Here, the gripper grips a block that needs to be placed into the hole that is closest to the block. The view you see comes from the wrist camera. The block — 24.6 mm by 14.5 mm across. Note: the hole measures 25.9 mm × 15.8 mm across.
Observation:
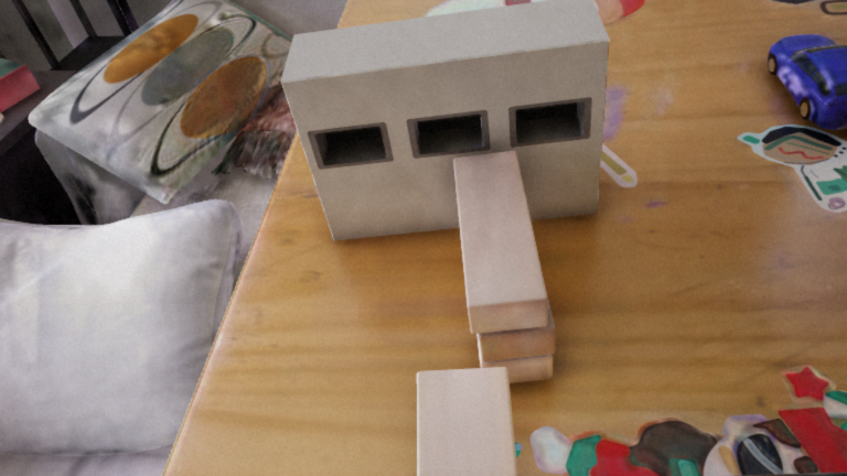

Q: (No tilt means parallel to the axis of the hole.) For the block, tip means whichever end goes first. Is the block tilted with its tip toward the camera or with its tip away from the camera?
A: It's tilted 10.3° with its tip toward the camera.
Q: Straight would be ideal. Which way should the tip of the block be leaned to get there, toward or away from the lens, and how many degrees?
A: Away from the lens, 10.3°
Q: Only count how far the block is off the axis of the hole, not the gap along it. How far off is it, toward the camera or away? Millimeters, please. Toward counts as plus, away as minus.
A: -6 mm
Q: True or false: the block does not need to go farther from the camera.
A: True
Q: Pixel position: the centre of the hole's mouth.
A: (449, 134)
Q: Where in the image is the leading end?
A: (463, 378)
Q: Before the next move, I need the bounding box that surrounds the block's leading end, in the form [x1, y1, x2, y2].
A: [416, 365, 507, 390]
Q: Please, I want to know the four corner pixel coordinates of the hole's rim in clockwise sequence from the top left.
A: (413, 122), (480, 113), (483, 147), (419, 154)
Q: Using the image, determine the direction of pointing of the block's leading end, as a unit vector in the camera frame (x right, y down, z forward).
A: [-0.01, -0.82, 0.58]
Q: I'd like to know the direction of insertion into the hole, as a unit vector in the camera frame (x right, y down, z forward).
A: [-0.01, -0.70, 0.71]
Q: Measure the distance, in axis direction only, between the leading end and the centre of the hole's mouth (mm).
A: 107 mm
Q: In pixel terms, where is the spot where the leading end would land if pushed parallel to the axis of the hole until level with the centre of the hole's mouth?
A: (449, 148)
